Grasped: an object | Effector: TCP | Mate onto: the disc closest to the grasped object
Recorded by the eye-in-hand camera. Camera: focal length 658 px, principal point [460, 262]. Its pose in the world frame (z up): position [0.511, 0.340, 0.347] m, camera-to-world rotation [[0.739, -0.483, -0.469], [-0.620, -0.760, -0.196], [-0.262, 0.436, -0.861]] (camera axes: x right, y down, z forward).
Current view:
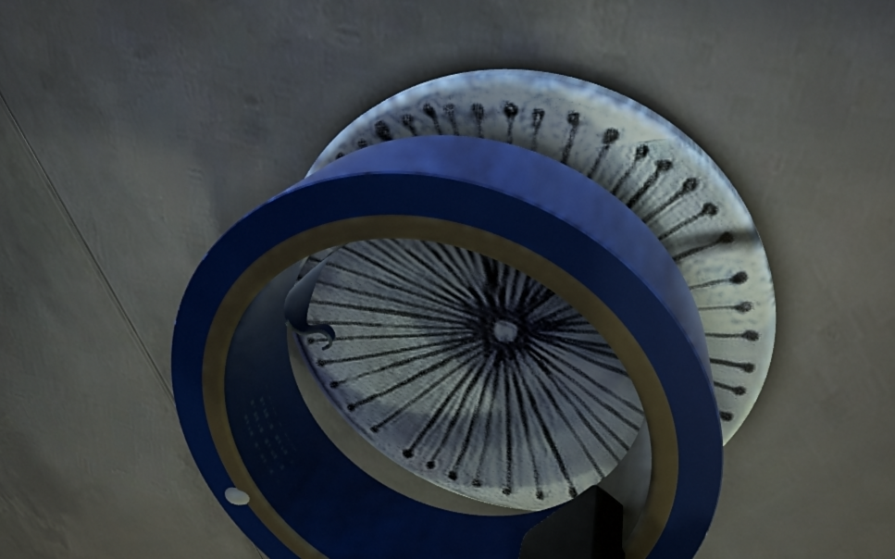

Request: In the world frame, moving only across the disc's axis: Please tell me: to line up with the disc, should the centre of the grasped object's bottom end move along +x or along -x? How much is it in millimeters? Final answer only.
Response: 8.3 mm +x
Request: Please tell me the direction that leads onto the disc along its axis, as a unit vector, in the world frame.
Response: [0.00, 0.00, -1.00]
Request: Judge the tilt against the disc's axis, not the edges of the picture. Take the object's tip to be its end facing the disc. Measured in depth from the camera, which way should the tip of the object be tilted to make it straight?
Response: Toward the camera
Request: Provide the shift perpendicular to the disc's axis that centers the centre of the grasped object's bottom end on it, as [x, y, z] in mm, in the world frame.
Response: [8.3, -1.4, 0.0]
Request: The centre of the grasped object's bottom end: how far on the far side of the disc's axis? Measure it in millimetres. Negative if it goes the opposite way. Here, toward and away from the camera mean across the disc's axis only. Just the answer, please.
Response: 6.4
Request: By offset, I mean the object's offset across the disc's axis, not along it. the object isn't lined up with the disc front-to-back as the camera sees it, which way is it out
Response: back, away from the camera
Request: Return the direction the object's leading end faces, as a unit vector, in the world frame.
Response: [-0.05, -0.03, -1.00]
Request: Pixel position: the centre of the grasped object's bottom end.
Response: [456, 370]
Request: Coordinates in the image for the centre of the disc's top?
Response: [504, 328]
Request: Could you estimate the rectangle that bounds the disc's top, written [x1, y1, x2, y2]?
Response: [279, 76, 774, 512]
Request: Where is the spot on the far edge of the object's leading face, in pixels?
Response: [392, 525]
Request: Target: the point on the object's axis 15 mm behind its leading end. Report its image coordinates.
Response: [436, 414]
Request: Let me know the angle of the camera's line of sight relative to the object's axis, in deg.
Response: 36
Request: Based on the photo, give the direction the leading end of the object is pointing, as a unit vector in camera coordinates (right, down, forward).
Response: [0.24, -0.39, 0.89]
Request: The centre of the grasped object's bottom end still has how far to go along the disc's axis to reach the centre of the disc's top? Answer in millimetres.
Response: 11.1 mm
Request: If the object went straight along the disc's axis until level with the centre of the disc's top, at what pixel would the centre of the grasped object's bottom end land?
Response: [470, 340]
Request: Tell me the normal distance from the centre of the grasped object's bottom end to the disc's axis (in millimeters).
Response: 8.4
